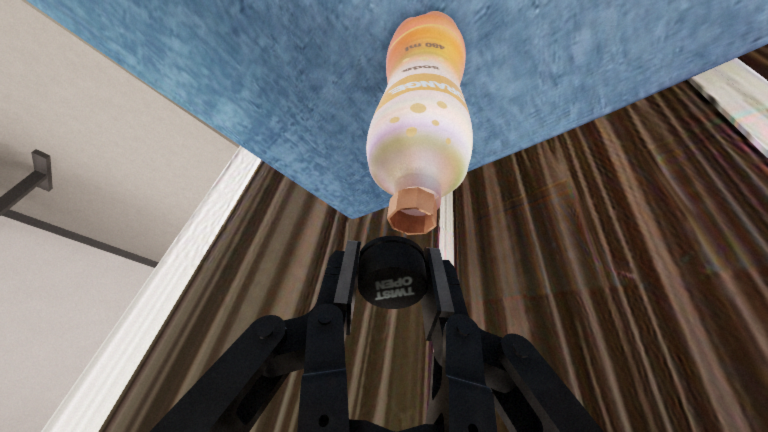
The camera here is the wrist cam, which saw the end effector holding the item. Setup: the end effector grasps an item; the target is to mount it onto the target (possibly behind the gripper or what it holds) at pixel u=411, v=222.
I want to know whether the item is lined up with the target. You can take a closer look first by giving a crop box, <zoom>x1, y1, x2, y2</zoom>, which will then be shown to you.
<zoom>300, 150, 470, 320</zoom>
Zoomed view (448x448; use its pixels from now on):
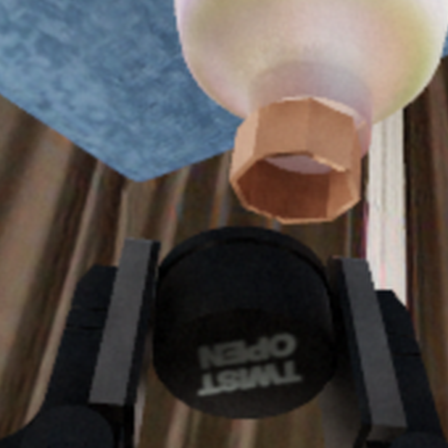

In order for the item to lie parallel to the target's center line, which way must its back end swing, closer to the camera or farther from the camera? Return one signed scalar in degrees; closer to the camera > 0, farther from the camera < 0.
-18.6

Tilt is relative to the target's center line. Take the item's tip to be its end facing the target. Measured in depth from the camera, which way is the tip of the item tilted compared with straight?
Away from the camera

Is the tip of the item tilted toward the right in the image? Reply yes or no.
no

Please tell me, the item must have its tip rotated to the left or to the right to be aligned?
To the right.

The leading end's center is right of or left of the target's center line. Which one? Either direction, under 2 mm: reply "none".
Left

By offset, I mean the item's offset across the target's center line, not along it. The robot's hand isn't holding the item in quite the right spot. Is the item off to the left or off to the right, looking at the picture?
It's off to the left.
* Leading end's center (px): [241, 292]
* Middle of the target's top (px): [293, 190]
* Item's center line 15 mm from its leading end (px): [241, 357]
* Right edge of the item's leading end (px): [329, 296]
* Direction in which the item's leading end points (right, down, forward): [0.02, -0.60, 0.80]
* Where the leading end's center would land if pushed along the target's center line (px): [256, 181]
